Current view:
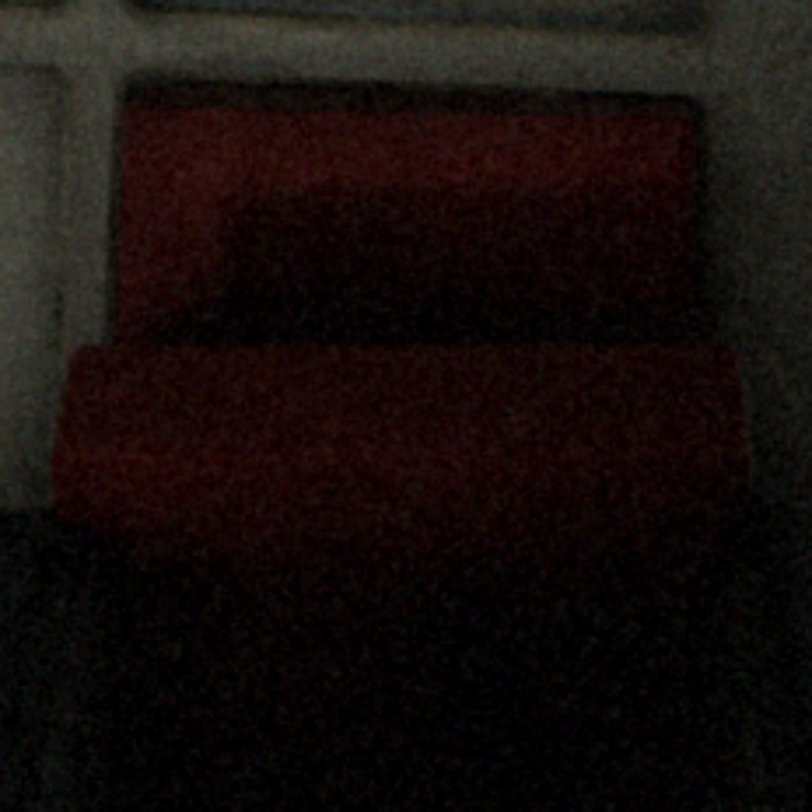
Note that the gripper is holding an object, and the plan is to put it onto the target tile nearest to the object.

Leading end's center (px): [410, 566]
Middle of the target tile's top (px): [403, 404]
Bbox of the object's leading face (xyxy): [68, 340, 740, 767]
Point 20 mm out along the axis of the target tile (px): [400, 575]
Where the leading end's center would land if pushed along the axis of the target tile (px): [410, 489]
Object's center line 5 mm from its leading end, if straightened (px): [409, 615]

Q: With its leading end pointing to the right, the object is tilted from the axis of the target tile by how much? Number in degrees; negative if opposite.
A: 1

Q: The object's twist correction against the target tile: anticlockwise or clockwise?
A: The twist correction is clockwise.

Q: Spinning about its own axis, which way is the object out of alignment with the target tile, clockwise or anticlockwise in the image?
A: It's out anticlockwise.

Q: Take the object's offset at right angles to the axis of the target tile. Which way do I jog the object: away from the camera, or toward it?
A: toward

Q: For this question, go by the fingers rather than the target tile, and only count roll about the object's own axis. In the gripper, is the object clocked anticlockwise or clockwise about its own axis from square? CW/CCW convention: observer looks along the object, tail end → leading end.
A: Anticlockwise

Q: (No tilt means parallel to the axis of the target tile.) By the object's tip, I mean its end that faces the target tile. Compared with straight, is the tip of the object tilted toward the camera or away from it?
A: The tip is tilted 32° toward the camera.

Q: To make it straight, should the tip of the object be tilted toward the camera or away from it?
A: The tip should be tilted 32° away from the camera.

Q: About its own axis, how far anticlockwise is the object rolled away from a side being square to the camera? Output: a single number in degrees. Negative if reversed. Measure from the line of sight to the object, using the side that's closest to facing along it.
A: 2
